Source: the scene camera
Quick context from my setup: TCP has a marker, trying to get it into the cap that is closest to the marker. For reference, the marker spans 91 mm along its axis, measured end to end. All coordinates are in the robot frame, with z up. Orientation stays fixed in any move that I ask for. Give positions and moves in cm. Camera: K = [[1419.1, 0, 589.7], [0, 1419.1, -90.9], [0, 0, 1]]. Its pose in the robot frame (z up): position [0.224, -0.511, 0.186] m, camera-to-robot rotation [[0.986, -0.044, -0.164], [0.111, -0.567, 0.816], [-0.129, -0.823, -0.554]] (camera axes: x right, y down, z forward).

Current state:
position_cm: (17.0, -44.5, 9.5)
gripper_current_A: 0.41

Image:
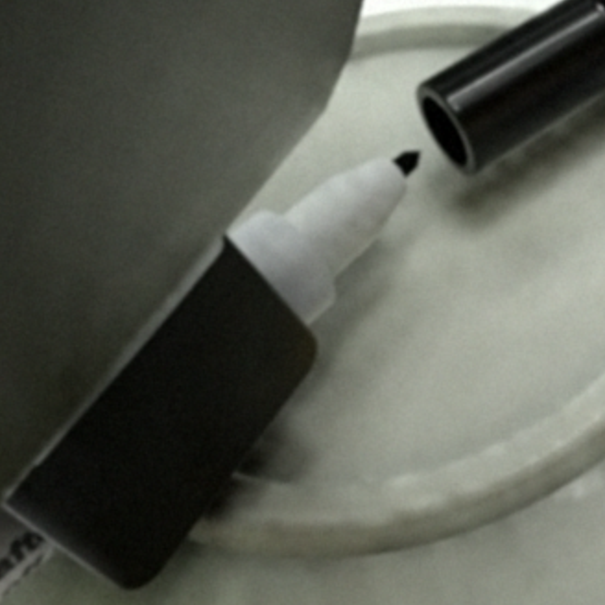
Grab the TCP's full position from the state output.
(17.0, -44.5, 9.5)
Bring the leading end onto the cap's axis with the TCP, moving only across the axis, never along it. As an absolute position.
(17.0, -44.5, 9.5)
